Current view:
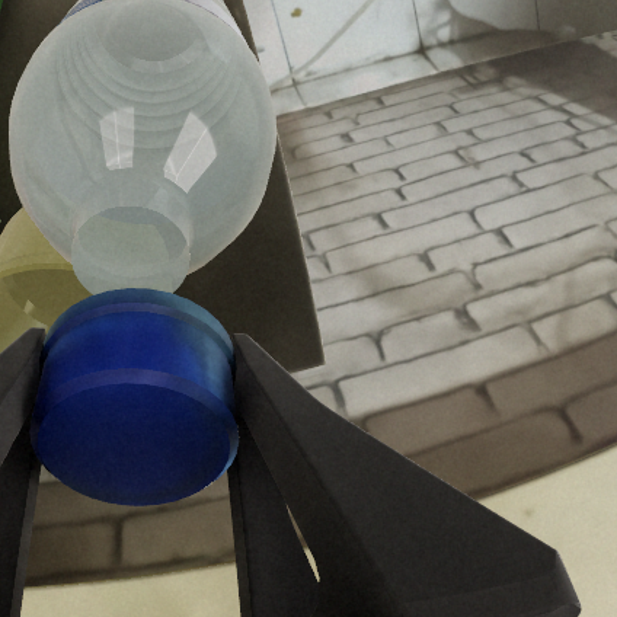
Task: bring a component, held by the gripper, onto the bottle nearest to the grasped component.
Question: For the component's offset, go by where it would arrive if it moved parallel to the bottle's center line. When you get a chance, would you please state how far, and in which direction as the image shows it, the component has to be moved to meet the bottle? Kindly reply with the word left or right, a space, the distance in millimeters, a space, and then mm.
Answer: left 3.2 mm

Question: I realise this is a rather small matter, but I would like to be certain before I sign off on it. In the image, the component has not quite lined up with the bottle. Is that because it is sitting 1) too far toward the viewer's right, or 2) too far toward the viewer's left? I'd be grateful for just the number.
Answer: 1

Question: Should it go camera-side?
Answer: Yes.
